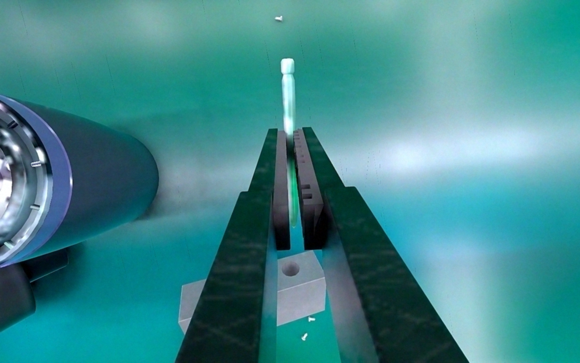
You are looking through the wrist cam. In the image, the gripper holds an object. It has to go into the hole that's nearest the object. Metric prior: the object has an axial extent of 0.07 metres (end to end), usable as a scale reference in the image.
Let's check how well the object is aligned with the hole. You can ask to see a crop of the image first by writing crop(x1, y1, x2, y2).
crop(230, 150, 380, 300)
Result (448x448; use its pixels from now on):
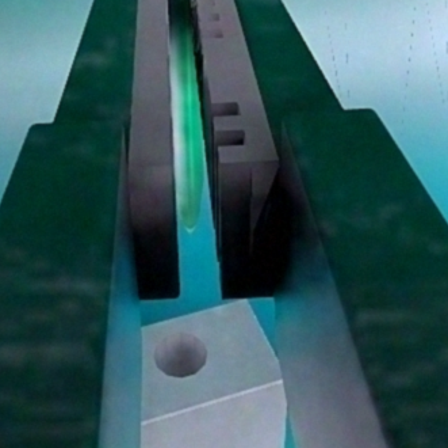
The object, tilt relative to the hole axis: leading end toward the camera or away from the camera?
Toward
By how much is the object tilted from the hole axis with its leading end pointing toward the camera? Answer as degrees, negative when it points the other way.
10
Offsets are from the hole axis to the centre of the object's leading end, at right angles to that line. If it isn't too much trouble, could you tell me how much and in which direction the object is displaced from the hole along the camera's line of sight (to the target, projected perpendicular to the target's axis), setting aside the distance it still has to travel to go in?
0.7 mm toward the camera
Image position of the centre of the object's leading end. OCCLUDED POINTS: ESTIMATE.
[190, 235]
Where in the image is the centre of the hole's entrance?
[180, 354]
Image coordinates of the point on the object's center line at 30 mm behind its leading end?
[183, 49]
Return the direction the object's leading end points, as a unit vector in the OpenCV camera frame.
[0.04, 0.94, 0.35]
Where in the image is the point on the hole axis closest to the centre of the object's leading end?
[173, 233]
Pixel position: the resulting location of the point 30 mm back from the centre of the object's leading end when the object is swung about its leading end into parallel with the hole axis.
[182, 64]
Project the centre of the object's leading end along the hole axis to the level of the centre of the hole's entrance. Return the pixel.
[196, 356]
